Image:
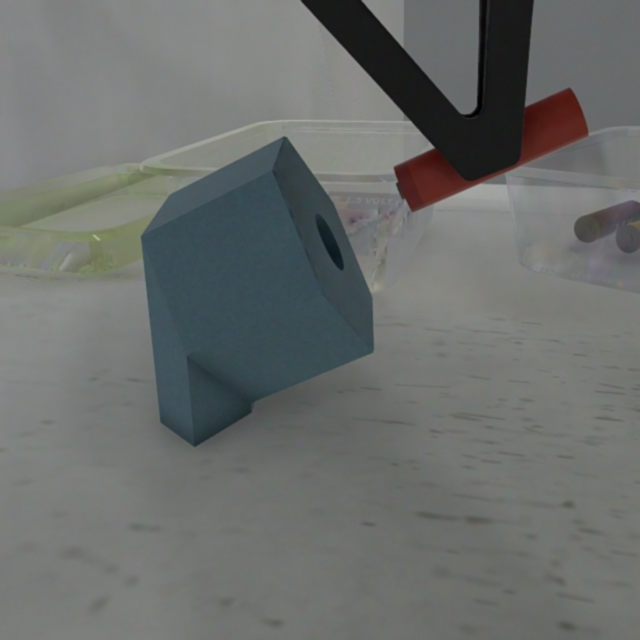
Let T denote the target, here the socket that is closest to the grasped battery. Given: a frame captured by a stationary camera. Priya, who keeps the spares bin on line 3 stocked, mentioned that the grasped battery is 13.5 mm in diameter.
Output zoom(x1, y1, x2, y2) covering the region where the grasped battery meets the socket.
zoom(290, 20, 610, 340)
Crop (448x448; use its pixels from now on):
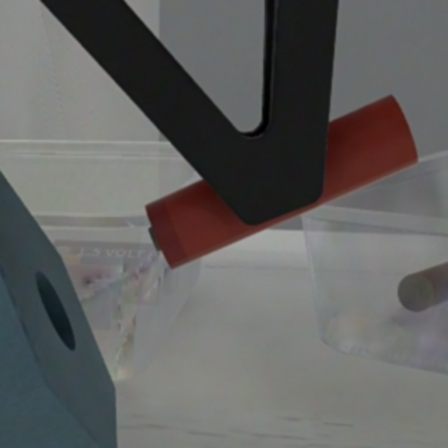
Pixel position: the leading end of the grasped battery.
(153, 239)
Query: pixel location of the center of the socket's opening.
(55, 310)
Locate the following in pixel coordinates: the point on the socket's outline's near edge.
(47, 315)
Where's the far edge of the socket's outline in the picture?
(63, 306)
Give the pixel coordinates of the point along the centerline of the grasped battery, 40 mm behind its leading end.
(353, 151)
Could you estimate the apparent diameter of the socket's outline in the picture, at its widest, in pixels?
89 px
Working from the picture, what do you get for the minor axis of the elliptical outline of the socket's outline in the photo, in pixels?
18 px
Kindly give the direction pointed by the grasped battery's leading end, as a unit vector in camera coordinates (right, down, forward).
[-0.90, 0.37, 0.24]
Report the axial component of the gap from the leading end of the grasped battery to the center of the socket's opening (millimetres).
22.8 mm
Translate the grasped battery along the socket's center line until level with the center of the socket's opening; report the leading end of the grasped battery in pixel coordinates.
(48, 289)
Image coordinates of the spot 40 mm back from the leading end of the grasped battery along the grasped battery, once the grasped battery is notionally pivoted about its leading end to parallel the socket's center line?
(352, 146)
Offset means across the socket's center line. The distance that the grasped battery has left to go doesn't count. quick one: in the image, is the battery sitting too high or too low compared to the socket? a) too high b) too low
a
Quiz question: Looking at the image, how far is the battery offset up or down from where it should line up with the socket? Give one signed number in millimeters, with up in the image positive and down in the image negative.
+4.5 mm
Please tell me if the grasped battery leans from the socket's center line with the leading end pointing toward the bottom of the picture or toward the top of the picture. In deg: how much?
Up, 1°
